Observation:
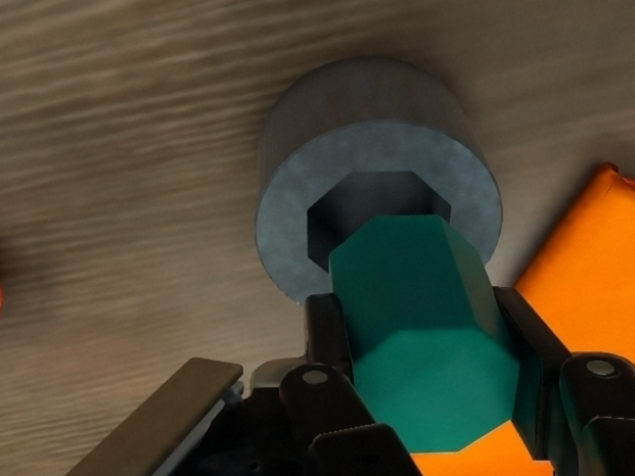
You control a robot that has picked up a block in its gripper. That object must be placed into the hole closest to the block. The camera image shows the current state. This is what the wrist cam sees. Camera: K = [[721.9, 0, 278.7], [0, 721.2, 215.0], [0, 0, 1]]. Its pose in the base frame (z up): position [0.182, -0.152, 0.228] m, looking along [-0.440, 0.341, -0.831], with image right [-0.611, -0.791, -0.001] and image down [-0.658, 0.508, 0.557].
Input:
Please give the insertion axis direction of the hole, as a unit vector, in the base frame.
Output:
[0.00, 0.00, -1.00]

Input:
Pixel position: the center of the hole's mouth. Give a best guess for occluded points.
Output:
(377, 232)

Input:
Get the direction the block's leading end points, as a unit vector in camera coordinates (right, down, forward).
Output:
[-0.01, -0.54, 0.84]

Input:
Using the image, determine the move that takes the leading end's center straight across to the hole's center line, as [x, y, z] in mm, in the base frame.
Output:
[5.6, 1.5, 0.0]

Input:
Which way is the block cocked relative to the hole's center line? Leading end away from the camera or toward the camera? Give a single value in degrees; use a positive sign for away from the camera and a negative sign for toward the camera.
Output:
1

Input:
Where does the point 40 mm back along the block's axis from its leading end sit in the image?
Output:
(430, 393)

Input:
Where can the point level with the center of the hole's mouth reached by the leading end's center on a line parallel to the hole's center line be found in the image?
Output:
(394, 243)

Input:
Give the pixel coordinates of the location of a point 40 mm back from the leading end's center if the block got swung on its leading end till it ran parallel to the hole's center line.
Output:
(428, 396)

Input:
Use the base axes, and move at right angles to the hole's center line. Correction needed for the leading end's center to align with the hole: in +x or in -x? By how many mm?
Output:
+x, 6 mm

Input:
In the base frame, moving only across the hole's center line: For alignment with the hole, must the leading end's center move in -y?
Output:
No

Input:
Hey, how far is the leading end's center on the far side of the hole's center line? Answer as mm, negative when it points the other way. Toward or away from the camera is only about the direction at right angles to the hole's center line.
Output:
5

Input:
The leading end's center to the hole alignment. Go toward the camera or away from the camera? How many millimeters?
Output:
Toward, 5 mm

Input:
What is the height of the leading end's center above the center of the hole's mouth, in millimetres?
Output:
14 mm
